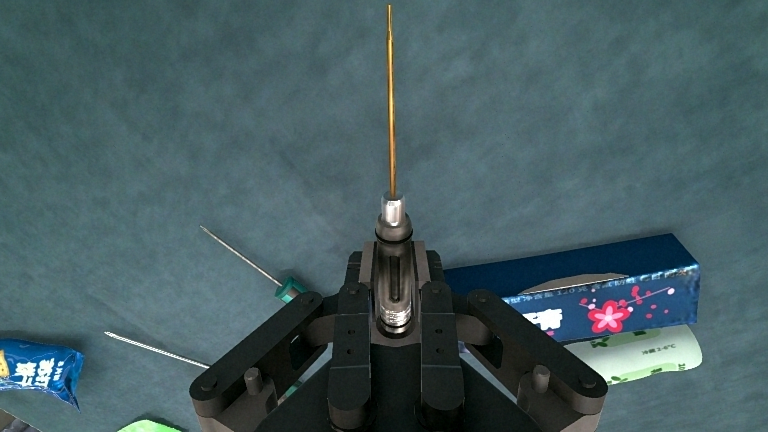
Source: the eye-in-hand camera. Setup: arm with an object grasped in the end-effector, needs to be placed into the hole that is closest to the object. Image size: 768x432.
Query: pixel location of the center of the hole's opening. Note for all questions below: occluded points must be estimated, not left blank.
[395, 323]
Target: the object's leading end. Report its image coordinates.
[395, 322]
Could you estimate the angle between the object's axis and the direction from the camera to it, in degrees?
39
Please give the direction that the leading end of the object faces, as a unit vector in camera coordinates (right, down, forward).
[0.03, 0.80, 0.60]
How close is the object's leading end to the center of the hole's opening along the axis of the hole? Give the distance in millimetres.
1 mm
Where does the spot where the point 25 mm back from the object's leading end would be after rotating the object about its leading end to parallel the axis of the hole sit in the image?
[395, 291]
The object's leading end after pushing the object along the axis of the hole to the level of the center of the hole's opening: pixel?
[395, 323]
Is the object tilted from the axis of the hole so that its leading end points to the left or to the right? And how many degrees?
0°
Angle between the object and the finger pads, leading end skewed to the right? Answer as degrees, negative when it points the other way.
0
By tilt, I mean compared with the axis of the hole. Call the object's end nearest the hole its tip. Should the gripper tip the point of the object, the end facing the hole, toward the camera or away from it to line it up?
Toward the camera
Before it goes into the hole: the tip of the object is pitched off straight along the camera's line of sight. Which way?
Away from the lens
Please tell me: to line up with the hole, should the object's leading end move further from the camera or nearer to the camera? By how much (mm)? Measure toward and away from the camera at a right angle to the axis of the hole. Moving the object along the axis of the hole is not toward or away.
1 mm further
